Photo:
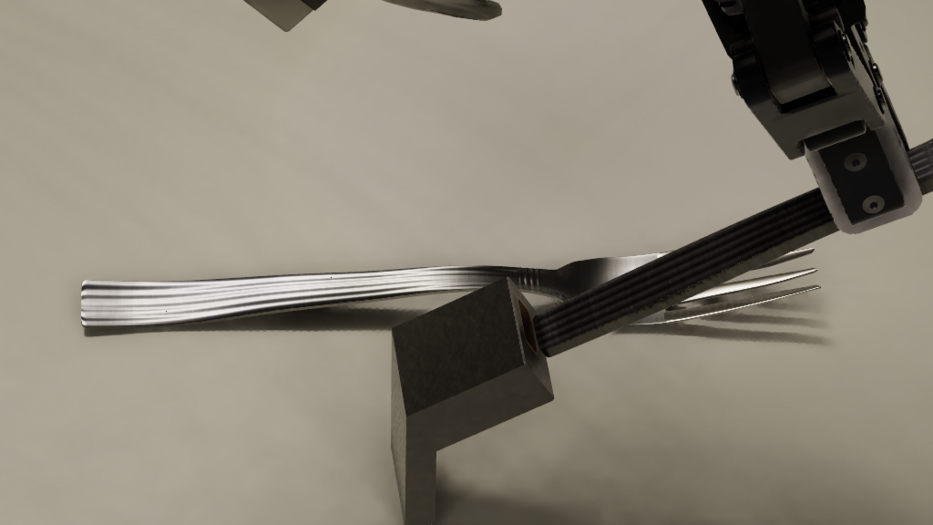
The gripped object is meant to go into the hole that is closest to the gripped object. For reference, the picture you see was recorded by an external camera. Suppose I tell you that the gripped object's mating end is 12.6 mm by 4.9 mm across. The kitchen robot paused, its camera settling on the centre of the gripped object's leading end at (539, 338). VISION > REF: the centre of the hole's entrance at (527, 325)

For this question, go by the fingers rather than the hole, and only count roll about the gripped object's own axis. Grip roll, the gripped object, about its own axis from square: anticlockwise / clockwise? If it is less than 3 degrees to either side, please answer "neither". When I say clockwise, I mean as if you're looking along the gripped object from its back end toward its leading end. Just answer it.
Anticlockwise
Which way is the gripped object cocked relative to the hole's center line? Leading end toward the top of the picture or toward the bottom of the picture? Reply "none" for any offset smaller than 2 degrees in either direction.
none
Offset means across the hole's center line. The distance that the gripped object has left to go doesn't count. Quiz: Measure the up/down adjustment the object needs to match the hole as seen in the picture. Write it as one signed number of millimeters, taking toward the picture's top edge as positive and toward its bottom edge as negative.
+4.0 mm
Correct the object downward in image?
No
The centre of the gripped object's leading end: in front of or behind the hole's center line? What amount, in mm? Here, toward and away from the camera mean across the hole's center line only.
0.4 mm behind
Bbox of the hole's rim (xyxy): [517, 297, 537, 354]
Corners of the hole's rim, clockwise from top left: (517, 297), (529, 312), (537, 354), (526, 339)
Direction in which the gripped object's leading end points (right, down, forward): [-0.88, 0.40, 0.26]
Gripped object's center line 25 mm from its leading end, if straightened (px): (628, 298)
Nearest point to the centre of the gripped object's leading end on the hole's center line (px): (532, 323)
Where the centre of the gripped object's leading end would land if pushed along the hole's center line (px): (534, 340)
